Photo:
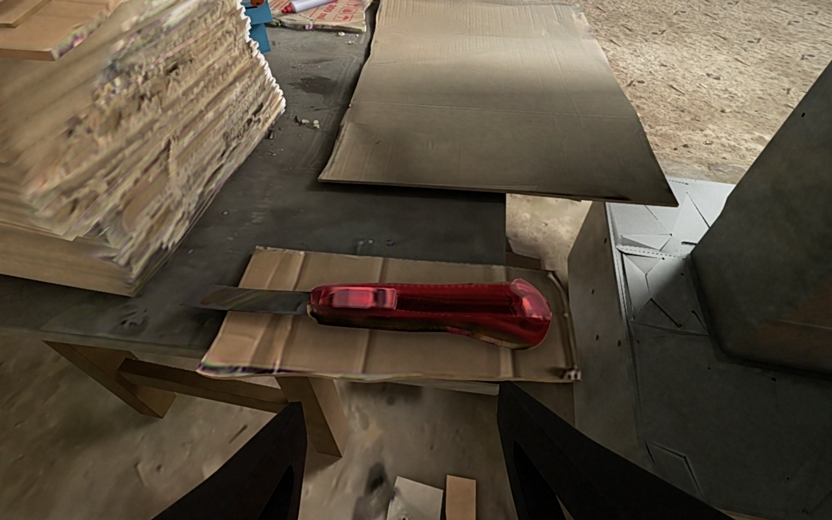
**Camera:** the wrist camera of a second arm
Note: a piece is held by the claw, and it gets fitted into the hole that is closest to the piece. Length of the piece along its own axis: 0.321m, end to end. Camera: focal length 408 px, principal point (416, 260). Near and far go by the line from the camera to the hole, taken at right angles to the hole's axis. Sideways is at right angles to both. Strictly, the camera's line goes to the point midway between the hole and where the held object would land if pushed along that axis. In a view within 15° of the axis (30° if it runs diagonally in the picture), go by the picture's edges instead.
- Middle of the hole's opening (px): (250, 7)
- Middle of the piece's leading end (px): (257, 6)
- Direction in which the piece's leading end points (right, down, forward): [-0.37, 0.04, 0.93]
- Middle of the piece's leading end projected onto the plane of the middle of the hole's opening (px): (252, 6)
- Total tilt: 31°
